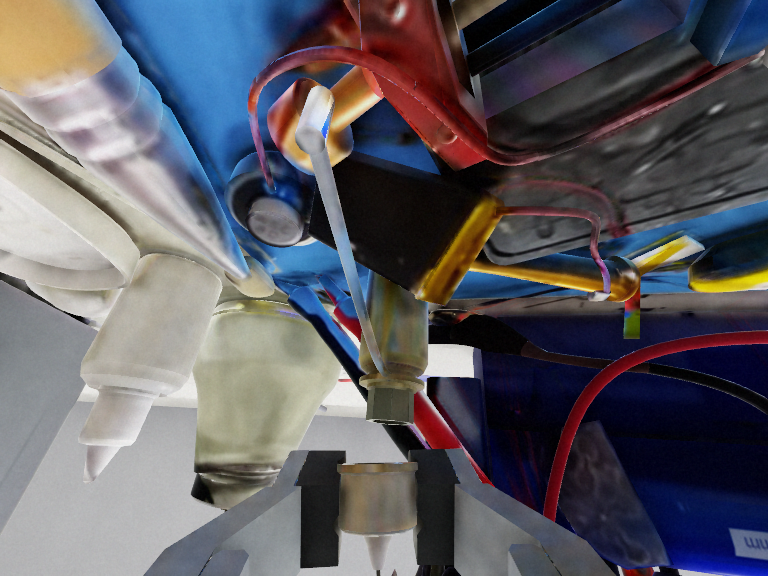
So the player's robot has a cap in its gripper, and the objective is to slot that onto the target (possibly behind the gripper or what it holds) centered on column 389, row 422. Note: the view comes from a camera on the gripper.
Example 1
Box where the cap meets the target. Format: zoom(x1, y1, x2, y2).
zoom(280, 346, 510, 576)
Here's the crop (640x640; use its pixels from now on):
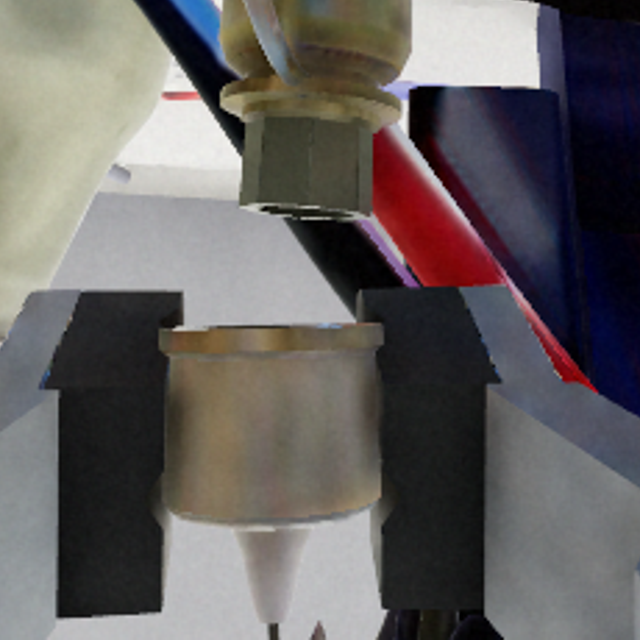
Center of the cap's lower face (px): [271, 326]
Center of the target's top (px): [304, 212]
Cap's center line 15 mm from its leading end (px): [272, 546]
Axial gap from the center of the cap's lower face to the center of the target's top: 10.1 mm
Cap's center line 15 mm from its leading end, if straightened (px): [254, 546]
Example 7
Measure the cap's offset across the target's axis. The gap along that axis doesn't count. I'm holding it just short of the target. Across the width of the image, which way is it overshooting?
To the left.
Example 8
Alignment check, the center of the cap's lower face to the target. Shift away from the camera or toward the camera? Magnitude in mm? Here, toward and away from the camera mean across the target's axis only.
Can't tell exactly from this view: somewhere between 4.0 mm away and 17.0 mm away. A closer look or another angle would help.
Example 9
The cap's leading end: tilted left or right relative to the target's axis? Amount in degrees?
Left, 5 degrees
